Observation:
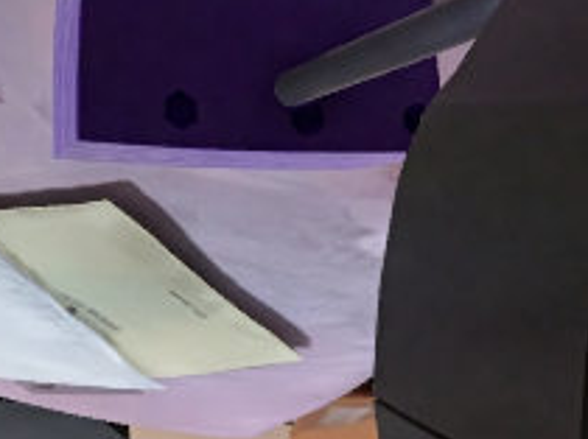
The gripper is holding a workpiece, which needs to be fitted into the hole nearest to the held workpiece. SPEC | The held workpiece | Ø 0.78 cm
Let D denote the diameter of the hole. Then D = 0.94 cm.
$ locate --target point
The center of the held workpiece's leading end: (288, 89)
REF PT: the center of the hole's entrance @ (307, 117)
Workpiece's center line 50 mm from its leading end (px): (397, 45)
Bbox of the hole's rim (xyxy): [290, 98, 324, 136]
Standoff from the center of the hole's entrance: 8.9 mm
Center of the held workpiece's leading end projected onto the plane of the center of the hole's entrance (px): (274, 95)
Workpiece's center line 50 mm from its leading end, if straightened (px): (393, 45)

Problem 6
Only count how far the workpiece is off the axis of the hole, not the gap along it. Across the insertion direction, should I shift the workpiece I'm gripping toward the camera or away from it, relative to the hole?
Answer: I should shift it away from the camera.

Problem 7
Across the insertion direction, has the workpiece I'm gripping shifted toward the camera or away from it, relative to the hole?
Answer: It has shifted toward the camera.

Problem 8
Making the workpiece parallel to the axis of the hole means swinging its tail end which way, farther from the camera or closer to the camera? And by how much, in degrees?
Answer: Closer, 1°
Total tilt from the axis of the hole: 1°
